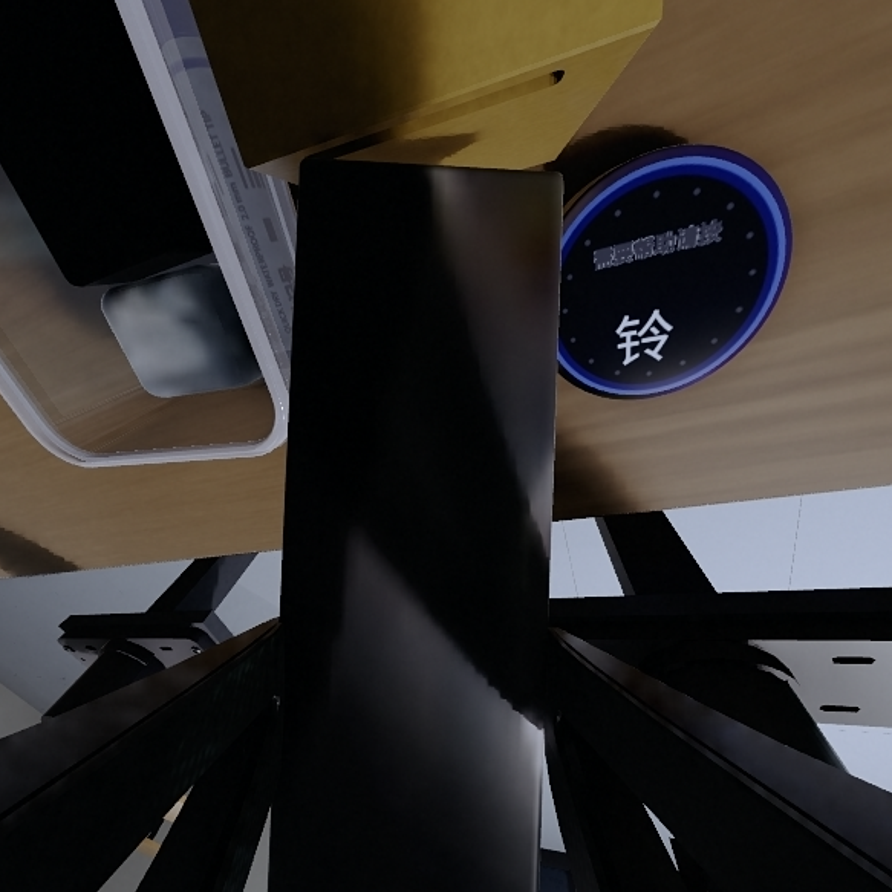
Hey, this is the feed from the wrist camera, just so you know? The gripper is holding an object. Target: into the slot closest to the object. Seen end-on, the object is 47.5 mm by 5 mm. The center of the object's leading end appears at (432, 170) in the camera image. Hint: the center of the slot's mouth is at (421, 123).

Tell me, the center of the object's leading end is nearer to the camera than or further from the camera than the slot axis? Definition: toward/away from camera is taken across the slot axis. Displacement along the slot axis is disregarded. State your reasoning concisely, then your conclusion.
Leading end at (432, 170), slot at (421, 123)
Gap along the axis ≈ 8.4 mm
Pushed straight in, it lands at (423, 112)
Its miss has a component of 10.2 px nearer to the camera
Scale that way ≈ 2.1 px/mm
Offset = 10.2 / 2.1 = 4.9 mm
Final answer: nearer
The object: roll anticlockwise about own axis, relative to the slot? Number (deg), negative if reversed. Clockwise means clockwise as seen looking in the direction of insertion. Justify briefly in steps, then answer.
Across its leading end, its midline runs from (301, 162) to (560, 177)
Matched to the slot, that would run from (315, 187) to (572, 149)
So it's rolled about 15° clockwise
Final answer: -15
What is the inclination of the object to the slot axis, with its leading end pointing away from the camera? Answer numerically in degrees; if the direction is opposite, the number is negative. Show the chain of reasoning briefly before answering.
If it were straight, the object would be seen about 79° from end-on
It's seen about 53° from end-on
Its rear end leans 79 - 53 = 26° nearer to the camera, so its leading end points further from the camera
Final answer: 26
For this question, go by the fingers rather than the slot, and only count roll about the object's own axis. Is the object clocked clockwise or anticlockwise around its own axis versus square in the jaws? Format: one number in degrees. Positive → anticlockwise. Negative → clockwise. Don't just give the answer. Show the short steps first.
Across its leading end, its midline runs from (301, 162) to (560, 177)
Square in the fingers, that would run from (302, 164) to (561, 175)
So it's rolled about 1° clockwise
Final answer: -1
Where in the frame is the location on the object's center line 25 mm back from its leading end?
(426, 306)
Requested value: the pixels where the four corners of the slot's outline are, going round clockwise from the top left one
(299, 158), (567, 67), (559, 83), (313, 165)
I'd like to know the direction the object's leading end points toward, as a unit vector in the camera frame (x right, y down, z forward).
[0.04, -1.00, 0.01]
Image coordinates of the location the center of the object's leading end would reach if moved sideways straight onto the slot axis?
(429, 176)
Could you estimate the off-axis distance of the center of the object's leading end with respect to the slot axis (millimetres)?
4.9
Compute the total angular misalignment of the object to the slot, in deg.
29
